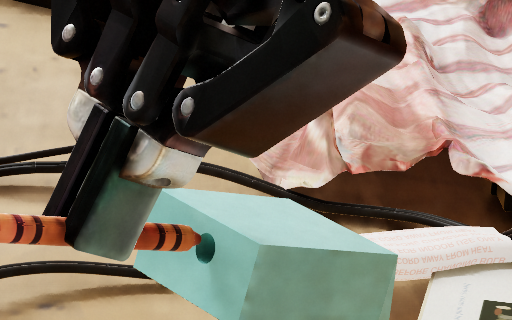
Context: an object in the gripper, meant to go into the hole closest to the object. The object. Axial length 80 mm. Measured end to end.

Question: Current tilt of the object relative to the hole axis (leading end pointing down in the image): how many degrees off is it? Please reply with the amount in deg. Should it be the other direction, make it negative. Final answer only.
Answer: -1

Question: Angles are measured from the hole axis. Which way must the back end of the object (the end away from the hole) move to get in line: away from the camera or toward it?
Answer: Away from the camera

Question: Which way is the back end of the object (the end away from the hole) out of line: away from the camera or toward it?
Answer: Toward it

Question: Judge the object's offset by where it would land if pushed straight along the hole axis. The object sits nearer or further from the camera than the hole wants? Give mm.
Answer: Further, 1.1 mm.

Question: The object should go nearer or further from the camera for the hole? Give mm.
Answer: Nearer, 1.1 mm.
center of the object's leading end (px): [198, 239]
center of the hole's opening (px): [205, 248]
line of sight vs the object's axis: 46°
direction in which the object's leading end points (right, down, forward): [0.70, 0.07, 0.71]
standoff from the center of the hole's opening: 2.0 mm
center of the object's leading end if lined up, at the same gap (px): [200, 248]
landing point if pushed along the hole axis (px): [203, 239]
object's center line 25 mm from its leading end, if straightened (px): [131, 234]
